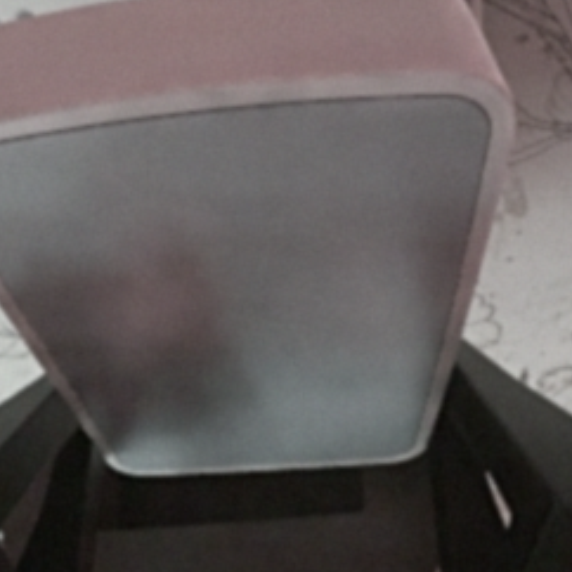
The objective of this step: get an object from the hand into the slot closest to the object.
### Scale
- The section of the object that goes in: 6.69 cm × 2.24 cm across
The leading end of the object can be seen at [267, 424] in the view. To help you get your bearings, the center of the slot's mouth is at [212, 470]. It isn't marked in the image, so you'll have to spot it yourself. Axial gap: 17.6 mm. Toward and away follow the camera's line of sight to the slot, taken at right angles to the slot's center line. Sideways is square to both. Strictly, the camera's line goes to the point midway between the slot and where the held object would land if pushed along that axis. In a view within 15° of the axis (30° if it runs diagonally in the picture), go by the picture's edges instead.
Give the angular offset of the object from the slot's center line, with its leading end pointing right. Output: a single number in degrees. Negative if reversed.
-4
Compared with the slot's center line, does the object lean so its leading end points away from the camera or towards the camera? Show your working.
Leading end at [267, 424]
50 mm back along its center line: [244, 293]
If it were straight, that would be at [211, 285]
The difference has a component of 20.6 px towards the camera
At about 4.75 px/mm, that's 20.6 / 4.75 = 4.3 mm
Its tail end leans asin(4.3 / 50) = 5° that way, so its leading end points away from the camera
Answer: Away
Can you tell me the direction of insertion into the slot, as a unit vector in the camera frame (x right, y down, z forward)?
[0.27, 0.48, 0.84]
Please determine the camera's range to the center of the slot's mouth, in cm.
17.5 cm
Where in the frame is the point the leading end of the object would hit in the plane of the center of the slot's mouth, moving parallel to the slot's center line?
[279, 457]
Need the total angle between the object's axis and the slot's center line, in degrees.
7°
